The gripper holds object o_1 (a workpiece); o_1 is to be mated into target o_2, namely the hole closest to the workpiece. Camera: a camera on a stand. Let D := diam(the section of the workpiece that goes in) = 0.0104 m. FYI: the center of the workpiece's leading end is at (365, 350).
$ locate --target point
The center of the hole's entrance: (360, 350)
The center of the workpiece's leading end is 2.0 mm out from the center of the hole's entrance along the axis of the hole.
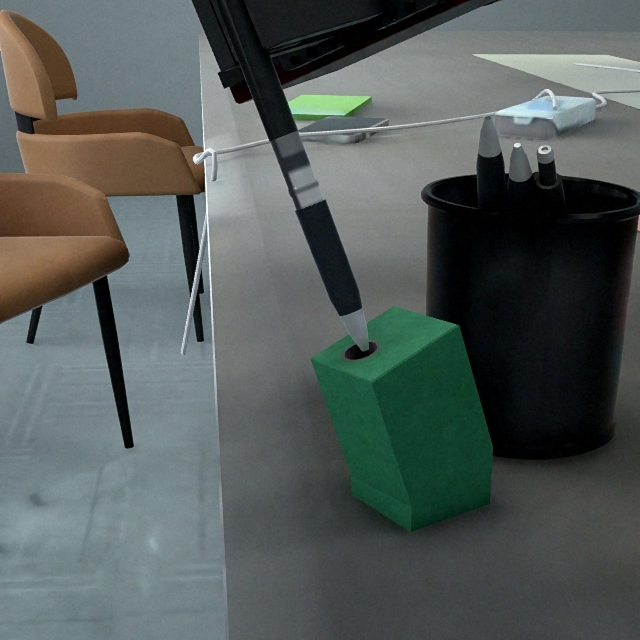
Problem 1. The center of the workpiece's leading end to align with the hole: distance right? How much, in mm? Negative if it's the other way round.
-1.6

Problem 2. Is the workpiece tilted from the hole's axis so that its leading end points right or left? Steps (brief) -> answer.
Leading end at (365, 350)
50 mm back along its center line: (312, 210)
If it were straight, that would be at (322, 216)
The difference has a component of 8.1 px left
At about 3.08 px/mm, that's 8.1 / 3.08 = 2.6 mm
Its tail end leans asin(2.6 / 50) = 3° that way, so its leading end points right
Answer: Right

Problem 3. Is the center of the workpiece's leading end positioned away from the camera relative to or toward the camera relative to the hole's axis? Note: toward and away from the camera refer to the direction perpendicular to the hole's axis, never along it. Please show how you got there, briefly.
Leading end at (365, 350), hole at (360, 350)
Gap along the axis ≈ 2.0 mm
Pushed straight in, it lands at (367, 355)
Its miss has a component of 6.1 px toward the camera
Scale that way ≈ 1.33 px/mm
Offset = 6.1 / 1.33 = 4.6 mm
Answer: Toward

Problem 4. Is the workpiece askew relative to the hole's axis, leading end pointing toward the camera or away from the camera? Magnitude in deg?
Toward, 17 deg

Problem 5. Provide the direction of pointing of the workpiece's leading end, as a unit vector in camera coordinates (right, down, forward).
[0.36, 0.92, 0.13]

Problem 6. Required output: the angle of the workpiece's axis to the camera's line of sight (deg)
80 deg

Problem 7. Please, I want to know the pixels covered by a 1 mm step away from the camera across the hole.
1.3
